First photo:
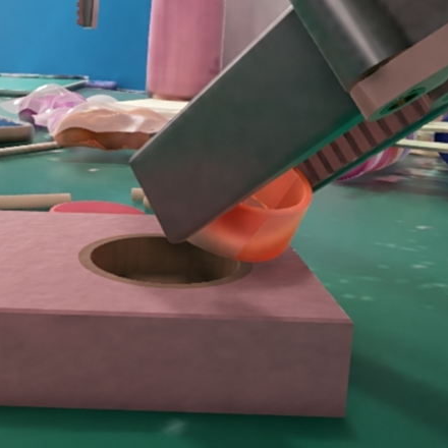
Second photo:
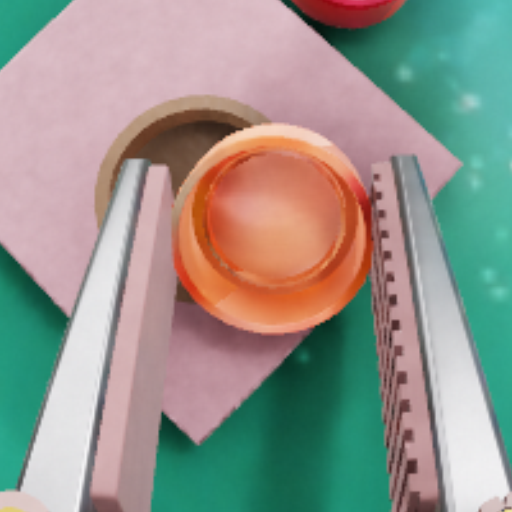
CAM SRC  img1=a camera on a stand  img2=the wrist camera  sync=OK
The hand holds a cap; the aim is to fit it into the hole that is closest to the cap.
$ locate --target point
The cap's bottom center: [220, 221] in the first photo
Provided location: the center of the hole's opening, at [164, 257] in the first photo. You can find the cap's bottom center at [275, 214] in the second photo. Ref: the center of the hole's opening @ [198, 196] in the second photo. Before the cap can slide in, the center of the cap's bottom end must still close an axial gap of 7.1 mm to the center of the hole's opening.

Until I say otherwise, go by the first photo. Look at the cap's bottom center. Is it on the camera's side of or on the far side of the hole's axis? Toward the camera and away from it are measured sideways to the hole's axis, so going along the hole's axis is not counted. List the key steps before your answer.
Bottom at [220, 221], hole at [164, 257]
Gap along the axis ≈ 7.1 mm
Pushed straight in, it lands at [218, 250]
Its miss has a component of 10.6 px away from the camera
Scale that way ≈ 1.31 px/mm
Offset = 10.6 / 1.31 = 8.1 mm
So: far side

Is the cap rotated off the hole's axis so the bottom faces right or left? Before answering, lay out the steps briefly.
Bottom at [220, 221]
10 mm back along its center line: [234, 185]
If it were straight, that would be at [222, 179]
The difference has a component of 12.0 px right
At about 4.45 px/mm, that's 12.0 / 4.45 = 2.7 mm
Its rear end leans asin(2.7 / 10) = 16° that way, so its bottom points left
So: left

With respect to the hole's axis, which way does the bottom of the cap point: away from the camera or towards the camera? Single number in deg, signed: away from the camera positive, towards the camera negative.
15
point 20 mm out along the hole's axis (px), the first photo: [167, 171]
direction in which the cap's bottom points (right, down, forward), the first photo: [-0.25, 0.85, 0.45]
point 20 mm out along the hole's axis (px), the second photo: [187, 177]
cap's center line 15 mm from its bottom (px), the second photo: [274, 237]
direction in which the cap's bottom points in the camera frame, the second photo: [0.00, -0.10, 1.00]
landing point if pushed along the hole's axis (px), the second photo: [274, 220]
